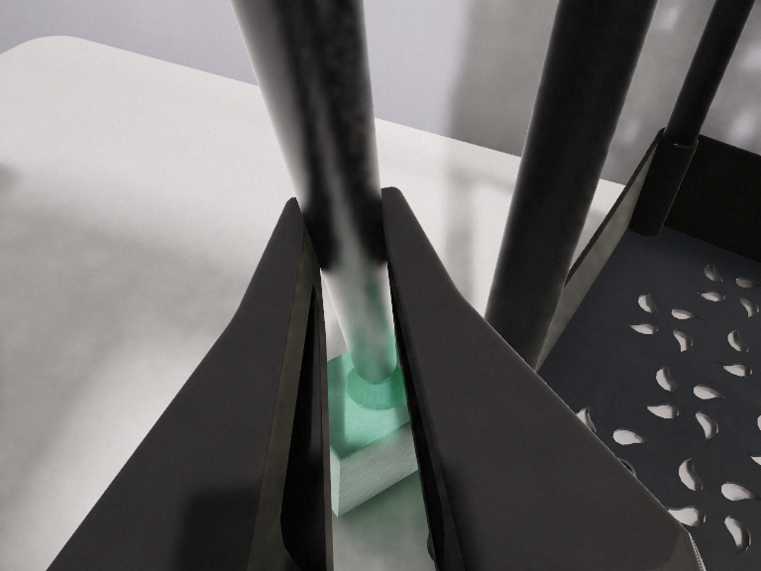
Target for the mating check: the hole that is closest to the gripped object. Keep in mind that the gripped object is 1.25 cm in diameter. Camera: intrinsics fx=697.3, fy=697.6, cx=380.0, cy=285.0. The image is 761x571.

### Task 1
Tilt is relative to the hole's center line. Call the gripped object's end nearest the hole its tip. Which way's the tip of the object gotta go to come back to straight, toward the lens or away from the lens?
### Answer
Toward
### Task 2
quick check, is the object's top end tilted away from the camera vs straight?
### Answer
no
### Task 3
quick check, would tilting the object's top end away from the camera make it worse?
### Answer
no
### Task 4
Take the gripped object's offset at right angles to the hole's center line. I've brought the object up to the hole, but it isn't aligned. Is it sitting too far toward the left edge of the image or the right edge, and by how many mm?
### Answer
The left edge, 1.4 mm
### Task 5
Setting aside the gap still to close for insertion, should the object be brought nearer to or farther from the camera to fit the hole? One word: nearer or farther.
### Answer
nearer
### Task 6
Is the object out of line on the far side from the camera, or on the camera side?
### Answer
On the far side from the camera, 5.6 mm.
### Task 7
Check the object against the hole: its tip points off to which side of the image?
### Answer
Right
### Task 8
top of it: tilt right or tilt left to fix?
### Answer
right
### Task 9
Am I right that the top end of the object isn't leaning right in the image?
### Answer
Yes
